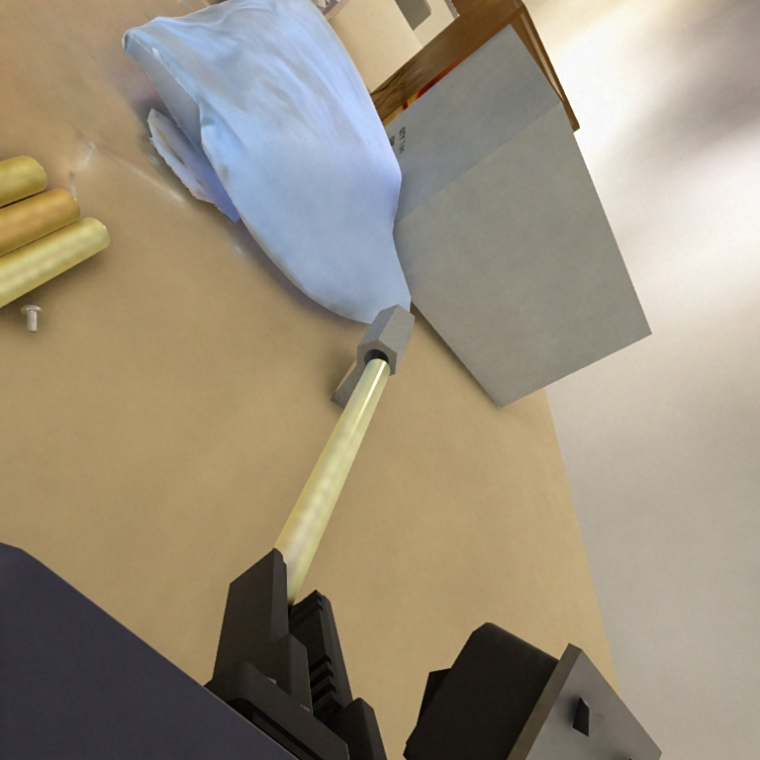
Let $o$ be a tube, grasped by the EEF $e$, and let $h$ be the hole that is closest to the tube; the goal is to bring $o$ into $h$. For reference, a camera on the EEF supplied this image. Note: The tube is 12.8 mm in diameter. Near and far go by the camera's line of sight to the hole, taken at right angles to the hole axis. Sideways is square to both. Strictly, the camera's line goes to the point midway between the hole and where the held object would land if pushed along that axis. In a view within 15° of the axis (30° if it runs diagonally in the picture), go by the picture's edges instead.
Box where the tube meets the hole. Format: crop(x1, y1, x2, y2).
crop(320, 310, 440, 430)
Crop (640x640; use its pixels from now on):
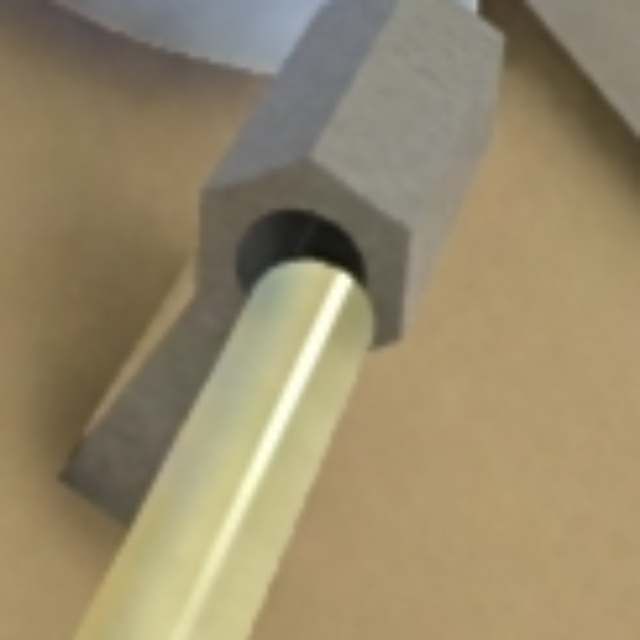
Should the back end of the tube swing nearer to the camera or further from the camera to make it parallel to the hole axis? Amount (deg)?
further, 1°
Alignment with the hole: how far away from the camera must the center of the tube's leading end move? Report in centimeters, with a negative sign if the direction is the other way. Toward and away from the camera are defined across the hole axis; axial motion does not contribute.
+0.4
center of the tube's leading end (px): (311, 318)
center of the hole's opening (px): (299, 269)
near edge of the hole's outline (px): (327, 217)
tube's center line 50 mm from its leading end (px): (180, 599)
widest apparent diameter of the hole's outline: 136 px
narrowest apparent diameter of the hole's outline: 115 px
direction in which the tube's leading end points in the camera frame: [0.22, -0.49, 0.85]
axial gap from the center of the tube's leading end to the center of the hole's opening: 1.4 cm
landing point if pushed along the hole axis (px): (344, 253)
